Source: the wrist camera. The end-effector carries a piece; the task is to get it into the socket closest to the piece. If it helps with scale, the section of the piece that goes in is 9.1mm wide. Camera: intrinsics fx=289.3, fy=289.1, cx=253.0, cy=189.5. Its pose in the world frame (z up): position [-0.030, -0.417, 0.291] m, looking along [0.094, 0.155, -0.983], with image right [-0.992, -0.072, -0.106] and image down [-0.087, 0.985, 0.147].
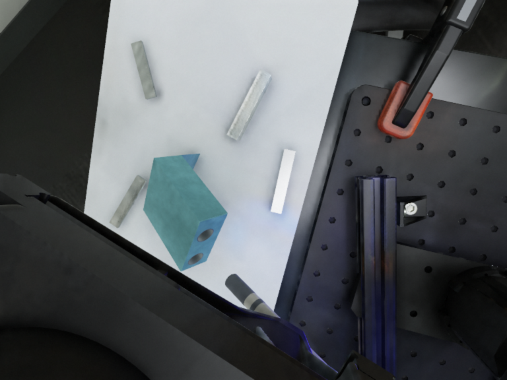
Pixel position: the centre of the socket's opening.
(205, 235)
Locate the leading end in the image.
(230, 279)
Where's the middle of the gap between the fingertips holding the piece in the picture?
(285, 336)
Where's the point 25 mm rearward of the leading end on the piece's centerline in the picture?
(258, 308)
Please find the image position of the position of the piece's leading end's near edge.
(227, 276)
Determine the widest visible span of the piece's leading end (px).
16 px
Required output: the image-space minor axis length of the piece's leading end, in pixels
8 px
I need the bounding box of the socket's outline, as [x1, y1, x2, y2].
[197, 229, 213, 241]
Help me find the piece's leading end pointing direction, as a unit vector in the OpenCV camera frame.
[-0.64, -0.41, 0.65]
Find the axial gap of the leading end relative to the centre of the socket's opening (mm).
33 mm
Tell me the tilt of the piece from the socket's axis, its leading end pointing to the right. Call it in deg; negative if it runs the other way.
-8
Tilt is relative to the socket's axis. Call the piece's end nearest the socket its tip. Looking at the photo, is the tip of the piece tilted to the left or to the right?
To the left.
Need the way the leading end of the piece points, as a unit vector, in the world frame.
[0.73, -0.26, -0.63]
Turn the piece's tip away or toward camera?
toward
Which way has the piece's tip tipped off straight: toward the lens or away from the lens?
Away from the lens, by 16°.
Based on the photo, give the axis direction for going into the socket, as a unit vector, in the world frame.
[0.69, -0.53, -0.49]
